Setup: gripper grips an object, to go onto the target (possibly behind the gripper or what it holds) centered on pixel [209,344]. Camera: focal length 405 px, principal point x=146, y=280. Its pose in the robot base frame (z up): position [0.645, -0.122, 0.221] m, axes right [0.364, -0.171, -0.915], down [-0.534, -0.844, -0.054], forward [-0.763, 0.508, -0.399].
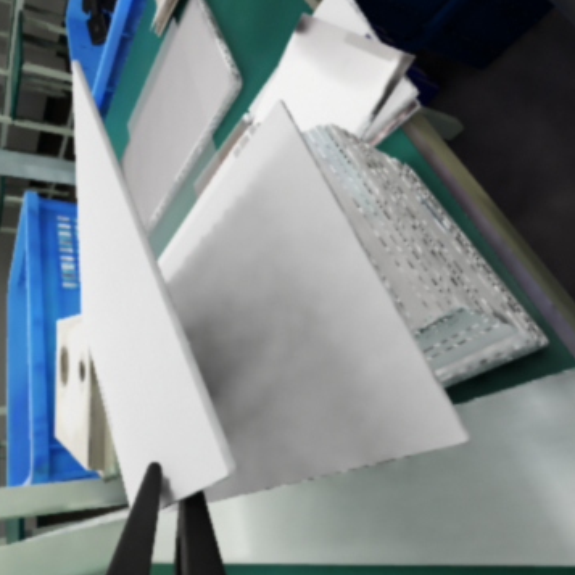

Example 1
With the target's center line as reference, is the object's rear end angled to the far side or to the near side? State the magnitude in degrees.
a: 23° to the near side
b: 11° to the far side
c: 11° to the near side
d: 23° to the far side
b
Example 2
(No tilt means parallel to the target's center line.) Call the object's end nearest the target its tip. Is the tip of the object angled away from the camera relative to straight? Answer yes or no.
no
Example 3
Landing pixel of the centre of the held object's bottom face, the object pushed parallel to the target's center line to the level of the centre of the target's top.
x=208, y=345
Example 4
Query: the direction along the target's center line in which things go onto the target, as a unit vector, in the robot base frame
[0.00, 0.00, -1.00]
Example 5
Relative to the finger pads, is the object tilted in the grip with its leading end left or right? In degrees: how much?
Unclear from this view: somewhere between 51° right and 121° right. I'd look again from closer, or from another side.
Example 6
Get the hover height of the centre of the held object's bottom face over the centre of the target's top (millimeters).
40.5
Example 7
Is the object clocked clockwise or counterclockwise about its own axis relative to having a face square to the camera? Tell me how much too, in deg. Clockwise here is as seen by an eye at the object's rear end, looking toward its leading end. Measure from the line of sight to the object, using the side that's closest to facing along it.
22° counterclockwise
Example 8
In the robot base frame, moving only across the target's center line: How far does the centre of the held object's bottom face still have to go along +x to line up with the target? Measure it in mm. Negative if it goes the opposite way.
+0.6
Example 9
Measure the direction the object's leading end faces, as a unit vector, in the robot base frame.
[0.25, 0.13, -0.96]
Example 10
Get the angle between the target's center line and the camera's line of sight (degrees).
58
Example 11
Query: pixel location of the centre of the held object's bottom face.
x=115, y=346
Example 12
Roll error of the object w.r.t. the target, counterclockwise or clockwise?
Counterclockwise
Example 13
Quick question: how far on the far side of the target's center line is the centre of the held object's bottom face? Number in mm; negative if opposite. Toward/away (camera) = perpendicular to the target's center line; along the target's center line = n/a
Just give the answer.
+0.5
